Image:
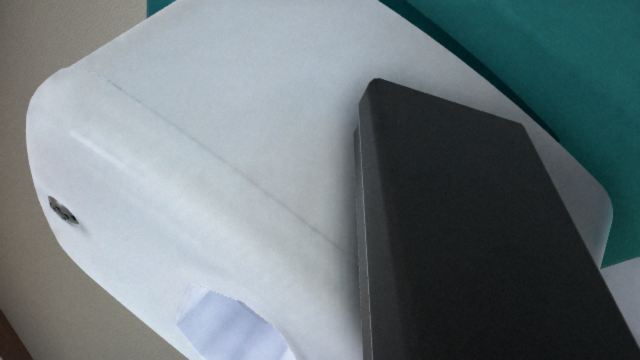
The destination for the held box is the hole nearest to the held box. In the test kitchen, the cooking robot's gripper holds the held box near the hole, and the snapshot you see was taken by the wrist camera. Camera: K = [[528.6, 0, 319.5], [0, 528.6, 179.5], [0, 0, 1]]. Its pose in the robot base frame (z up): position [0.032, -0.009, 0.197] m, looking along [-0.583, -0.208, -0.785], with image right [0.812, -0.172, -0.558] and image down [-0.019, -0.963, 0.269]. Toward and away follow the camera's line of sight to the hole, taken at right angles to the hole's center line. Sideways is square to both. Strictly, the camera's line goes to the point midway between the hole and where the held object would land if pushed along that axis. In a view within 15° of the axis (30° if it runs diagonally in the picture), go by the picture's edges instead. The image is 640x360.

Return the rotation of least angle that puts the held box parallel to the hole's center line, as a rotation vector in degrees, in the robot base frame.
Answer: [1, -4, -2]
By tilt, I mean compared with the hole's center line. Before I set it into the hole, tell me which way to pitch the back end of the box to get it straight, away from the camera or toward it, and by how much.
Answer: Away from the camera by 4°
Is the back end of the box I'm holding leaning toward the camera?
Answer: Yes.
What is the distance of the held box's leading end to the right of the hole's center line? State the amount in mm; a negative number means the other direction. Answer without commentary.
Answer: 6.7
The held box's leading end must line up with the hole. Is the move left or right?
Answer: Left
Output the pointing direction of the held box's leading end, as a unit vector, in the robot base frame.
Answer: [0.11, 0.42, -0.90]
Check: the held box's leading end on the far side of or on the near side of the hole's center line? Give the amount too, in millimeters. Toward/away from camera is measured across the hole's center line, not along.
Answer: 12.4 mm to the near side
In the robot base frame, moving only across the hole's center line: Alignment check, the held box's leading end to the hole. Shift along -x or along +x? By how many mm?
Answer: 13.7 mm -x
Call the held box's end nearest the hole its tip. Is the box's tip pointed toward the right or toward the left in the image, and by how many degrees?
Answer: Toward the left, 2°
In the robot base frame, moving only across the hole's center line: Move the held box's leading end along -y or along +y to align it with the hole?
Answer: -y
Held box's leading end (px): [377, 150]
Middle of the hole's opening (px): [371, 108]
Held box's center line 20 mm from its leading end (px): [325, 220]
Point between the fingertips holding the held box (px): [335, 245]
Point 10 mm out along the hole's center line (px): [348, 135]
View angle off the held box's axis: 50°
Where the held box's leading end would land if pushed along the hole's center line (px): [418, 100]
